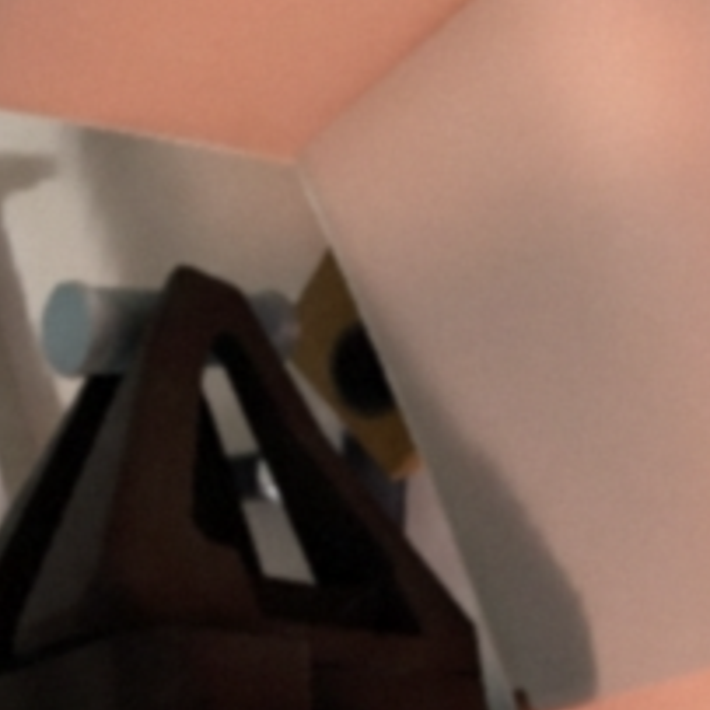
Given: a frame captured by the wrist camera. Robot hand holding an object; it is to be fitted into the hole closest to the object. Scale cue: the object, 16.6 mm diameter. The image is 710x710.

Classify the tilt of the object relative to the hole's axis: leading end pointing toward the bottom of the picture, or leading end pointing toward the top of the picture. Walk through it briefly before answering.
Leading end at [270, 329]
50 mm back along its center line: [65, 329]
If it were straight, that would be at [64, 341]
The difference has a component of 11.8 px toward the top of the picture
At about 5.99 px/mm, that's 11.8 / 5.99 = 2.0 mm
Its back end leans asin(2.0 / 50) = 2° that way, so its leading end points toward the bottom of the picture
So: down
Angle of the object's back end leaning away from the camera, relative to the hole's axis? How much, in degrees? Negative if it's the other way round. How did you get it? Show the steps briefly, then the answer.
If it were straight, the object would be seen about 43° from end-on
It's seen about 43° from end-on
Its back end leans 43 - 43 = 0°
So: 0
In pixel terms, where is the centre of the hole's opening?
[367, 369]
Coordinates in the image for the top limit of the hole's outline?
[363, 328]
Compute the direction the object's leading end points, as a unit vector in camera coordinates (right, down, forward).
[0.76, 0.01, 0.65]
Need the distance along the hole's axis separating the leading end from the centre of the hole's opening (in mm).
31.0 mm
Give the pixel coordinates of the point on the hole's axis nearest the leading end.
[277, 381]
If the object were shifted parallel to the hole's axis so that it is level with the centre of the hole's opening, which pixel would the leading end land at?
[360, 324]
